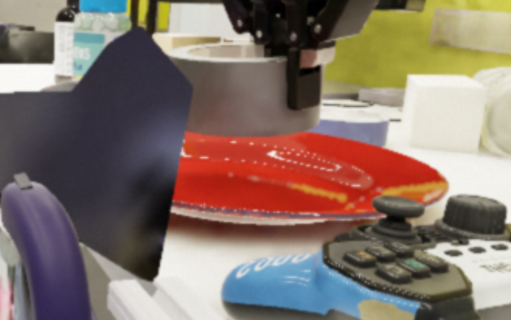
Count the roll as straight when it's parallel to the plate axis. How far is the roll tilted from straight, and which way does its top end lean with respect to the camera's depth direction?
4 degrees, top end toward the camera
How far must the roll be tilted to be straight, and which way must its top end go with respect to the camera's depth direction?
4 degrees, top end away from the camera
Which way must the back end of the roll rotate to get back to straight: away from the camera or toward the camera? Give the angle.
Away from the camera, 4°
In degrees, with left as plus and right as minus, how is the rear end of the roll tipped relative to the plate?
+4°
